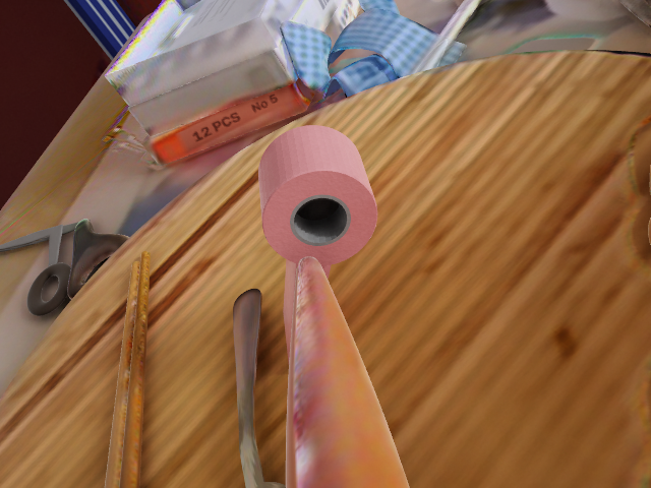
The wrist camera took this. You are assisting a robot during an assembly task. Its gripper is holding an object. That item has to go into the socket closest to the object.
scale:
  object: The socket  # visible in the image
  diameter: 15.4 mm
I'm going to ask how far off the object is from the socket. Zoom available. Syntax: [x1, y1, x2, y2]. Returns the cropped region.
[210, 150, 400, 340]
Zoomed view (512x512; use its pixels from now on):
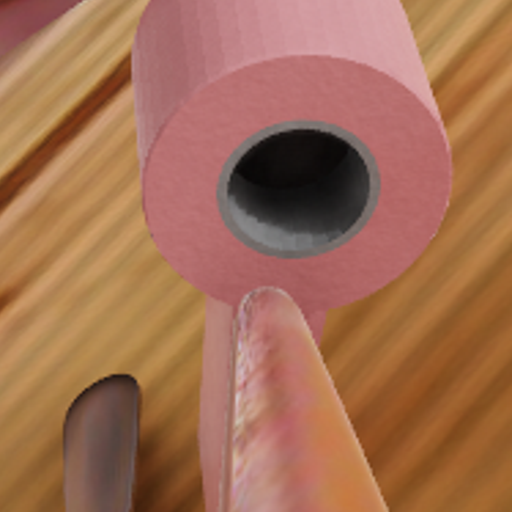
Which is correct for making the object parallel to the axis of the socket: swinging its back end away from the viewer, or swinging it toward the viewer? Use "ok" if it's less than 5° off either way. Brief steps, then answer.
Leading end at x=264, y=301
20 mm back along its center line: x=284, y=424
If it were straight, that would be at x=285, y=426
The difference has a component of 1.3 px toward the viewer
At about 7.97 px/mm, that's 1.3 / 7.97 = 0.2 mm
Its back end leans asin(0.2 / 20) = 1° that way, so its leading end points away from the viewer
Final answer: ok
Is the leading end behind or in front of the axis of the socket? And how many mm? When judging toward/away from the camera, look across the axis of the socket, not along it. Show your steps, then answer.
Leading end at x=264, y=301, socket at x=298, y=191
Gap along the axis ≈ 10.2 mm
Pushed straight in, it lands at x=255, y=245
Its miss has a component of 45.6 px away from the viewer
Scale that way ≈ 7.66 px/mm
Offset = 45.6 / 7.66 = 6.0 mm
Final answer: 6.0 mm behind
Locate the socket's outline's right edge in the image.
x=369, y=177
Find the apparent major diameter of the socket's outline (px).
144
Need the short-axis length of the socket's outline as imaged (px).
120
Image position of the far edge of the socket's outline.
x=309, y=249
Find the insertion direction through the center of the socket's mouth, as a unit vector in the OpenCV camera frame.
[-0.12, -0.57, 0.81]
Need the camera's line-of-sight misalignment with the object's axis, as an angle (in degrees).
37
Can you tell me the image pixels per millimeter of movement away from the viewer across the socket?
7.8
